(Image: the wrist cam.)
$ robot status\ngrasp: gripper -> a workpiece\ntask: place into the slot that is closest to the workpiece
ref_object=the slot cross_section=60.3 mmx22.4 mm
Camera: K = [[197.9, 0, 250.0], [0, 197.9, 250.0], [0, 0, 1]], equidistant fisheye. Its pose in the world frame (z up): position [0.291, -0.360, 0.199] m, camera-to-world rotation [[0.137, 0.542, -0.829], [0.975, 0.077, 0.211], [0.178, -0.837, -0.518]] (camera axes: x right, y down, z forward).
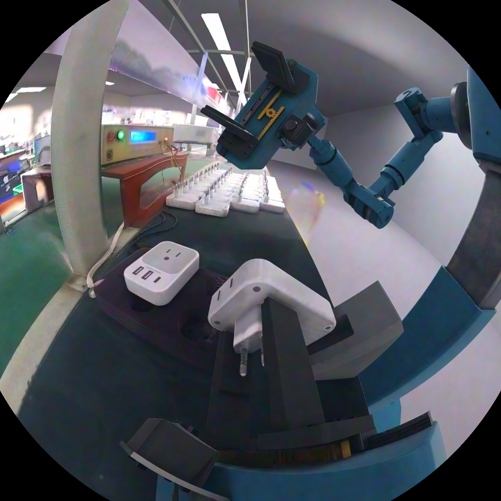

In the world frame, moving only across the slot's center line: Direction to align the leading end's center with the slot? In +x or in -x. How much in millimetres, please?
+x, 1.6 mm
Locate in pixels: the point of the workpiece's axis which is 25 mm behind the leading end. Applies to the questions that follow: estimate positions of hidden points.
(291, 323)
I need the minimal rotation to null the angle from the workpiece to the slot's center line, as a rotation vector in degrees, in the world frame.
[-9, 4, 6]
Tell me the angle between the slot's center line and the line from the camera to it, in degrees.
29.8 deg
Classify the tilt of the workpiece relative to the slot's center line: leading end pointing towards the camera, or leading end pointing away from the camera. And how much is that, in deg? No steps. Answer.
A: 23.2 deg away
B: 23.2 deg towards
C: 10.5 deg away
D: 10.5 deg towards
D
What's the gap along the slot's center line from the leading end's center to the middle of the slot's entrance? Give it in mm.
15.9 mm
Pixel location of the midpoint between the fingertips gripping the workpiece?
(255, 324)
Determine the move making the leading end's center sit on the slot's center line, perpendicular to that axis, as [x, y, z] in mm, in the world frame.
[1.6, 0.6, 0.8]
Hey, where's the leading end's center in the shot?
(311, 332)
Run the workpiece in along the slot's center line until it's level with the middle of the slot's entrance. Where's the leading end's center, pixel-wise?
(319, 337)
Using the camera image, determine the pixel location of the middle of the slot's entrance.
(320, 338)
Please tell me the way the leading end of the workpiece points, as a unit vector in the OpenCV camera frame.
[0.79, 0.52, 0.33]
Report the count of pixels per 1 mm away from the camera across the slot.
0.9
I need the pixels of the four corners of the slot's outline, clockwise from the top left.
(290, 340), (345, 312), (354, 334), (294, 361)
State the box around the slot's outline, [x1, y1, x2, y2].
[290, 312, 354, 361]
